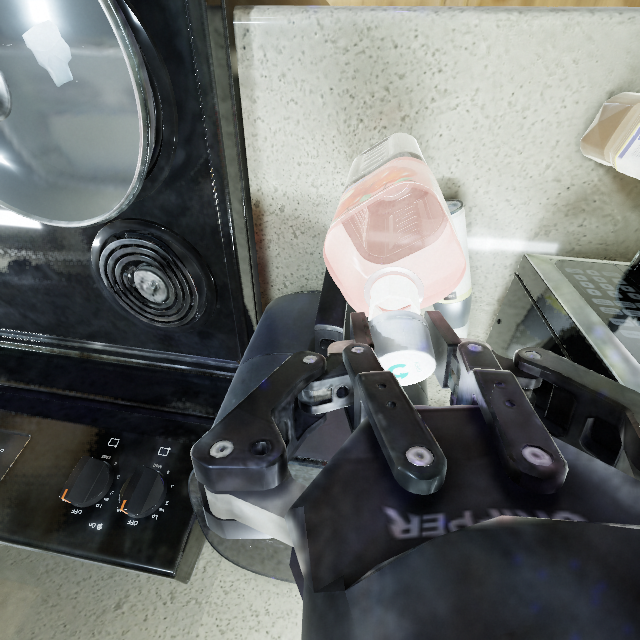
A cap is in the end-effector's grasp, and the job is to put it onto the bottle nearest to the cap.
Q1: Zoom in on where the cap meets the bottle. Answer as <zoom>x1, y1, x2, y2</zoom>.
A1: <zoom>330, 250, 450, 370</zoom>
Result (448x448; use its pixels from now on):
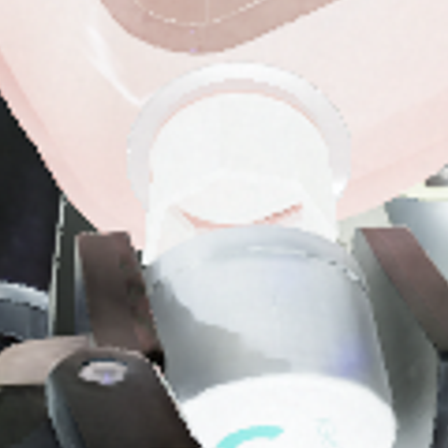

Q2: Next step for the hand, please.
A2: Swing the cap's rear end 7 degrees left and 14 degrees closer to the camera, pivoting on its leading end. Shift the cap 1 mm left and 4 mm closer to the camera. Then guide it straight on.

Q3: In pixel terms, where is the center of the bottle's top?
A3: (237, 248)

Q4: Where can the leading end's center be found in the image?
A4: (243, 301)

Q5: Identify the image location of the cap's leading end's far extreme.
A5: (242, 370)

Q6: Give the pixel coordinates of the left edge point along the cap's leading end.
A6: (124, 314)

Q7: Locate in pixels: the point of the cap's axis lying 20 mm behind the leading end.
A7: (267, 427)

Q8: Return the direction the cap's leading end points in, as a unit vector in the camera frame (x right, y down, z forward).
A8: [0.00, -0.76, 0.66]

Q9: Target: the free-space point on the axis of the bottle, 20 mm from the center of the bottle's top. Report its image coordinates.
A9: (239, 342)

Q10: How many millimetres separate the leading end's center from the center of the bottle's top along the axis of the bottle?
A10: 7 mm

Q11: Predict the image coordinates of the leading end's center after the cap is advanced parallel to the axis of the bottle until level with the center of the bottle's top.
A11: (243, 269)

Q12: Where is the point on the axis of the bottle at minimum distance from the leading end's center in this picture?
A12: (238, 279)
